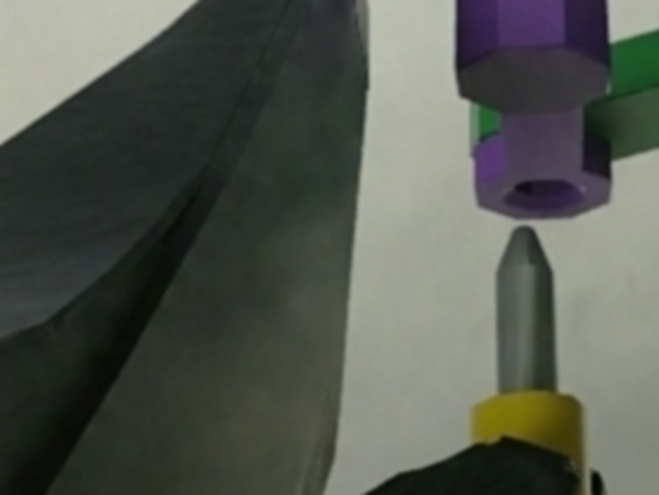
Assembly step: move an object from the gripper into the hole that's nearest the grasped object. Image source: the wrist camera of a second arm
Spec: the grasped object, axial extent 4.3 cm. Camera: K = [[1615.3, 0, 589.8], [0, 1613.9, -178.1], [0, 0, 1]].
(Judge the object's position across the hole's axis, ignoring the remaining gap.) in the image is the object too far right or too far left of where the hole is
too far left
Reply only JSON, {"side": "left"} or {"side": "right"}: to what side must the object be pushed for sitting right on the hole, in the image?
{"side": "right"}
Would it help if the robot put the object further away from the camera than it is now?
Yes
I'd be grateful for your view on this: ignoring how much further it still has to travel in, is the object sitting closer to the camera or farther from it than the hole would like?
closer
